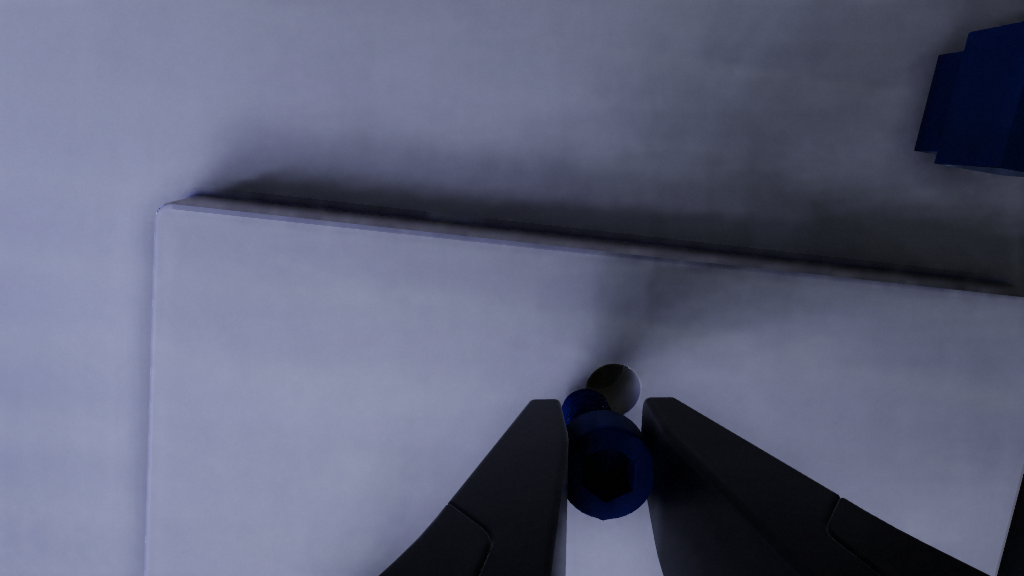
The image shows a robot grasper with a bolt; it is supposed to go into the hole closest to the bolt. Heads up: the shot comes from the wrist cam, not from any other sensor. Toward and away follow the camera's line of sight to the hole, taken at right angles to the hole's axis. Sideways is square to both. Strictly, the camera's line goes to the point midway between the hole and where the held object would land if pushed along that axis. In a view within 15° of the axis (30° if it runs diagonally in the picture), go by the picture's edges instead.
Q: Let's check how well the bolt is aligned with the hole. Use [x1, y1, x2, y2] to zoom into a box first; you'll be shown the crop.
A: [500, 320, 700, 520]
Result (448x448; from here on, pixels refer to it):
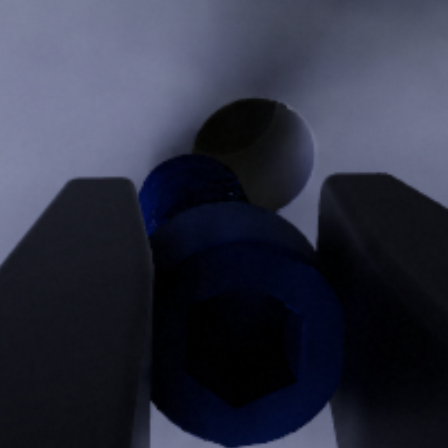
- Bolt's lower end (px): (189, 205)
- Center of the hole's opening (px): (253, 157)
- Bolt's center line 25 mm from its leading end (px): (234, 323)
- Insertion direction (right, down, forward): [-0.06, -0.20, 0.98]
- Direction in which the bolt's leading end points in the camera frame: [-0.01, -0.12, 0.99]
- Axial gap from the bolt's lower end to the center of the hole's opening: 1 mm
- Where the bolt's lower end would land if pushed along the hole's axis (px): (188, 202)
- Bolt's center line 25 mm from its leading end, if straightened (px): (253, 353)
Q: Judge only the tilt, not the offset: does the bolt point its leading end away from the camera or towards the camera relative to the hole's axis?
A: Away
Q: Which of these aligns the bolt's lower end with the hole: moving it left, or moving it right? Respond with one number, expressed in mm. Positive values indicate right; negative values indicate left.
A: +6
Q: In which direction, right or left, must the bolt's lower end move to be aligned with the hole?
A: Right
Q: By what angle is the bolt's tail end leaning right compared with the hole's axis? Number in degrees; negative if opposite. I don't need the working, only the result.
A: 0
